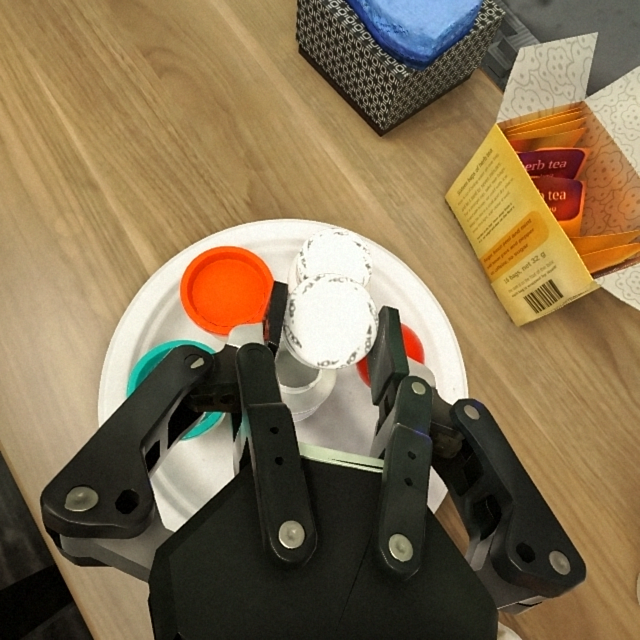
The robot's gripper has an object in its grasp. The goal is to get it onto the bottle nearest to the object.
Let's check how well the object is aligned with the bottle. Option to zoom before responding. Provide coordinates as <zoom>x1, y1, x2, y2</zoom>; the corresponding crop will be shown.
<zoom>200, 200, 410, 410</zoom>
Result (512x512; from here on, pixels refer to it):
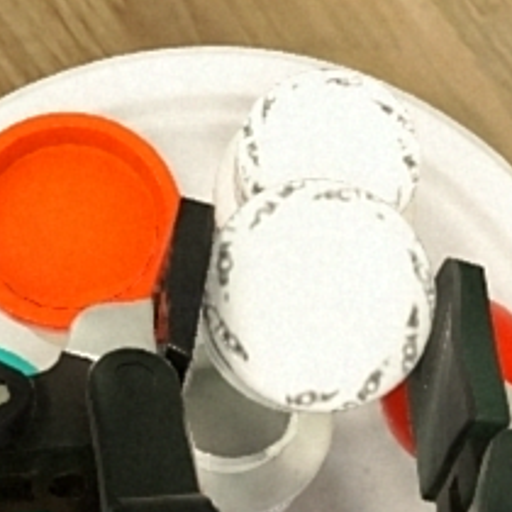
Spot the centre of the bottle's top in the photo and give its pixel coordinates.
[232, 385]
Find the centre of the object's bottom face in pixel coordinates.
[301, 306]
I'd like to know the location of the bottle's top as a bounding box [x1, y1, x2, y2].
[151, 308, 311, 465]
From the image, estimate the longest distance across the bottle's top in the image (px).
161
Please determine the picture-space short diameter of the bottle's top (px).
156
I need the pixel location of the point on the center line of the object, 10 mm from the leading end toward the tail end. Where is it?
[313, 299]
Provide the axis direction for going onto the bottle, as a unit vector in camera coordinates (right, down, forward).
[-0.11, 0.30, 0.95]
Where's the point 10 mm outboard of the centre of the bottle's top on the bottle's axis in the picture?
[236, 373]
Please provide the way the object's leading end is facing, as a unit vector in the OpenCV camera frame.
[-0.19, 0.13, 0.97]
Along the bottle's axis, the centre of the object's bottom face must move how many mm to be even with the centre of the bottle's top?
Hard to tell from nearly end-on: about 10 to 32 mm. A side view would settle it.
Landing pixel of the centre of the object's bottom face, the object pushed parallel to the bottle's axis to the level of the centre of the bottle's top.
[289, 335]
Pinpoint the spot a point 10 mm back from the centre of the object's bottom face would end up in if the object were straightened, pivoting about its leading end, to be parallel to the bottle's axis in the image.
[308, 289]
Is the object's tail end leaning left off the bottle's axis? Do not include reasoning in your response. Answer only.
no
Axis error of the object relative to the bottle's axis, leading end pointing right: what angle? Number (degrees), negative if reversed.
-7
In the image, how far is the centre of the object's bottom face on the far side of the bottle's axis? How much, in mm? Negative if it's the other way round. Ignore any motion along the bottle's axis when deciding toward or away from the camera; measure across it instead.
13.3
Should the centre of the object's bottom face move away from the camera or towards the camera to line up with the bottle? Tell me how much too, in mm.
13.3 mm towards
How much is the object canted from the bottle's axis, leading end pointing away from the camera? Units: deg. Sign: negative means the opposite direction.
8
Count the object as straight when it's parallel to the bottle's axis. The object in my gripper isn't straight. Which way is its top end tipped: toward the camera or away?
Toward the camera.
